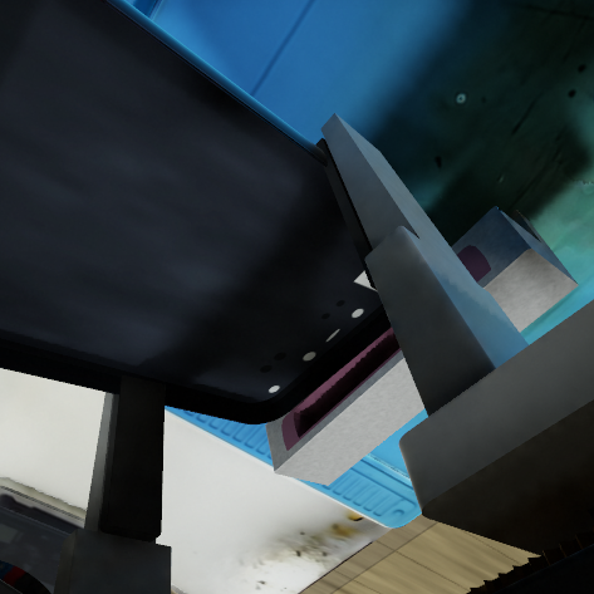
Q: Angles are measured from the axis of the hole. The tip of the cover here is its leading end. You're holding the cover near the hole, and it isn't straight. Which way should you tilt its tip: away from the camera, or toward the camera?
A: toward

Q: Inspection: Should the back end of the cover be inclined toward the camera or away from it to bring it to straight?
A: The back end should be inclined 7.6° away from the camera.

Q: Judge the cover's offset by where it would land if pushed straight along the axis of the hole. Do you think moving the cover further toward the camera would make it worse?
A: Yes

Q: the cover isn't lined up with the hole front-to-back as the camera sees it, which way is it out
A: forward, toward the camera

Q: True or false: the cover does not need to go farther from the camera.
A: False
